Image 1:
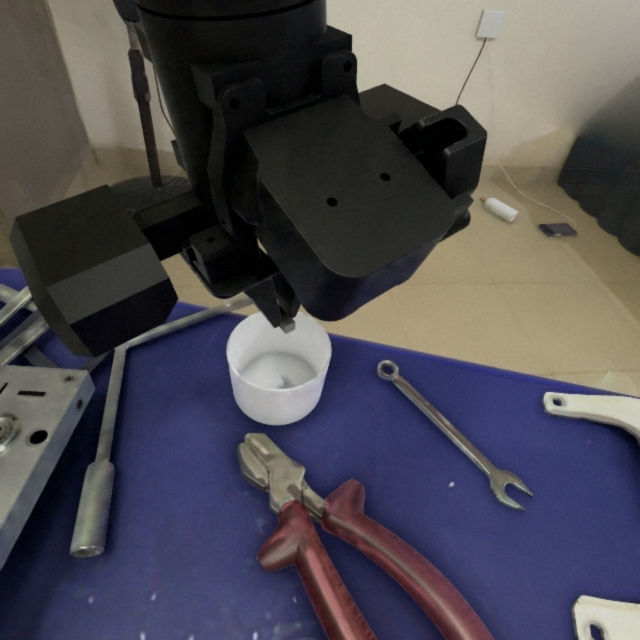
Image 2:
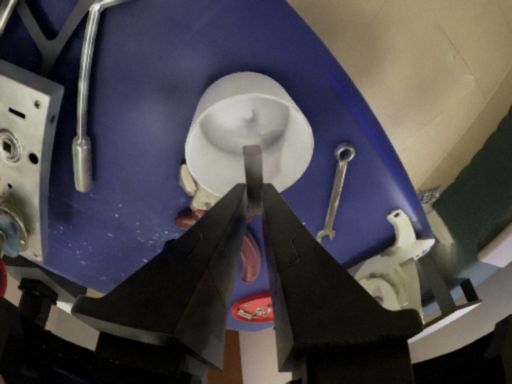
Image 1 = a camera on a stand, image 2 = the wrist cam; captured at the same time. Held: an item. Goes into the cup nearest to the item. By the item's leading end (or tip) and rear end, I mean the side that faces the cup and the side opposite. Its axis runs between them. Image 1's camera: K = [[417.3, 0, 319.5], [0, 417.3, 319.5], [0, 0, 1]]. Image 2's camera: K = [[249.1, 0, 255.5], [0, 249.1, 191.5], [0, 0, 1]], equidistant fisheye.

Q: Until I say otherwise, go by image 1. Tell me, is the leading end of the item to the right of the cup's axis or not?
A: no
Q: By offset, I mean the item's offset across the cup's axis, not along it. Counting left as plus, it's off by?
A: 3.4 mm
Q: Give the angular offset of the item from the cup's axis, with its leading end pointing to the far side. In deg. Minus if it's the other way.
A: -1
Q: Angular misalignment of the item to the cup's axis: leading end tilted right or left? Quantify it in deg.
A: 0°
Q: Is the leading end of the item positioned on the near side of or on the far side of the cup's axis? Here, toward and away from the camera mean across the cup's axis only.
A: far side
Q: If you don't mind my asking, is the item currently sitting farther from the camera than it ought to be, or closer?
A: farther
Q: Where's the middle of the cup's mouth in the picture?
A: (280, 346)
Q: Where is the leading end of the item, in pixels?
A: (275, 315)
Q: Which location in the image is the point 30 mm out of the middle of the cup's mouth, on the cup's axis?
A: (280, 313)
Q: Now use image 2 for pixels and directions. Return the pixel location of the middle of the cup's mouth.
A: (250, 155)
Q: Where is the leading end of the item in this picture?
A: (253, 177)
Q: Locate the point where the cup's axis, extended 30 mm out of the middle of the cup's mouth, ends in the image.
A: (256, 196)
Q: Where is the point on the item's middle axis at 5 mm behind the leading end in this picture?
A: (254, 185)
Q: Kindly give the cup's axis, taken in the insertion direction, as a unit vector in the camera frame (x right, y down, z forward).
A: [-0.10, -0.69, 0.72]
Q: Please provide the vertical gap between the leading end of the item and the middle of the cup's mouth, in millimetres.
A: 24.1 mm
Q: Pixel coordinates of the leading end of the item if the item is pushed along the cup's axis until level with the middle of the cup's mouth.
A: (248, 146)
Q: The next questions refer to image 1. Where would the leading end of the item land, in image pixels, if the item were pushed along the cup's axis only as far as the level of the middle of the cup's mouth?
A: (274, 341)
